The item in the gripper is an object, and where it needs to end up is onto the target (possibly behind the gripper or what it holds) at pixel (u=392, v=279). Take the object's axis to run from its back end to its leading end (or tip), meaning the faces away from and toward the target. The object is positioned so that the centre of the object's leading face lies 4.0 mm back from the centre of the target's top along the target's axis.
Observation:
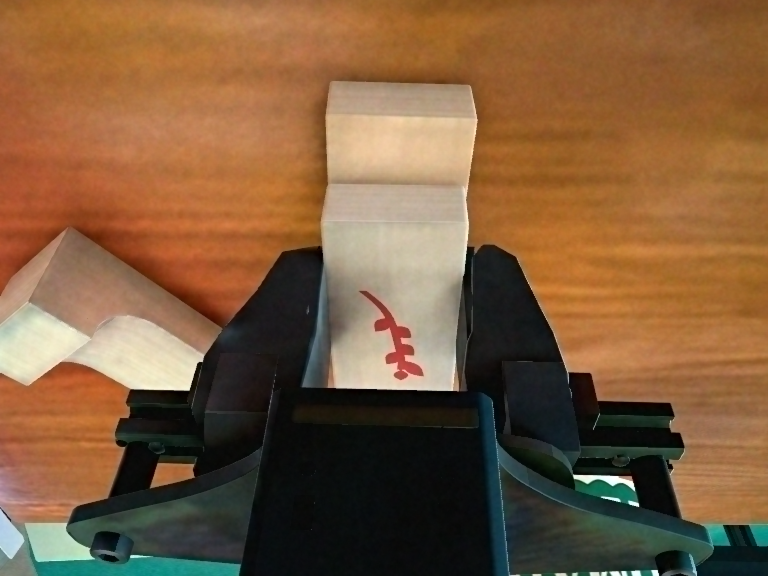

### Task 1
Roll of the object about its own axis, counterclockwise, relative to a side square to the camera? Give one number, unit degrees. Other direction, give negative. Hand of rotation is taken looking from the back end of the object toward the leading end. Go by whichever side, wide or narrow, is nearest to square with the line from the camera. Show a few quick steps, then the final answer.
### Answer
Across its leading end, its midline runs from (334, 289) to (455, 291)
Square to the camera, that would run from (334, 288) to (455, 291)
So it's rolled about 1° counterclockwise
=> 1
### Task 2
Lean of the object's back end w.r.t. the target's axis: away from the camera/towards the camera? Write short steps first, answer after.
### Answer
Leading end at (394, 290)
10 mm back along its center line: (394, 318)
If it were straight, that would be at (395, 320)
The difference has a component of 1.7 px towards the camera
At about 2.94 px/mm, that's 1.7 / 2.94 = 0.6 mm
Its back end leans asin(0.6 / 10) = 3° that way, so its leading end points away from the camera
=> Towards
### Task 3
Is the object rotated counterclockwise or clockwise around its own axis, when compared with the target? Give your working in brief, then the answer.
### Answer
Across its leading end, its midline runs from (334, 289) to (455, 291)
Matched to the target, that would run from (334, 287) to (455, 292)
So it's rolled about 2° counterclockwise
=> Counterclockwise
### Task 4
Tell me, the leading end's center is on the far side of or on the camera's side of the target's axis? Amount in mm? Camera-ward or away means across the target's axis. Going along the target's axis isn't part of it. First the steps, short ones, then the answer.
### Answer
Leading end at (394, 290), target at (392, 279)
Gap along the axis ≈ 4.0 mm
Pushed straight on, it lands at (394, 278)
Its miss has a component of 0.7 px towards the camera
Scale that way ≈ 2.93 px/mm
Offset = 0.7 / 2.93 = 0.2 mm
=> Camera's side, 0.2 mm
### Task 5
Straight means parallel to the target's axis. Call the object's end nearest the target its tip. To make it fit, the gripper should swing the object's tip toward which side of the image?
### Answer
Left
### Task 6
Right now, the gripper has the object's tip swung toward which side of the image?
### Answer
Right
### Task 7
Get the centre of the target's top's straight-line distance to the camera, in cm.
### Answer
16.2 cm
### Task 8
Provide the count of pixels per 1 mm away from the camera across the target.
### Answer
2.9
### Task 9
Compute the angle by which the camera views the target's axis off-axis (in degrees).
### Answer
44°
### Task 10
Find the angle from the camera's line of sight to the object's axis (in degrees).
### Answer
41°
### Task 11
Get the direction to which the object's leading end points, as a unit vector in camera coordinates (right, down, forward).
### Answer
[0.03, -0.66, 0.75]
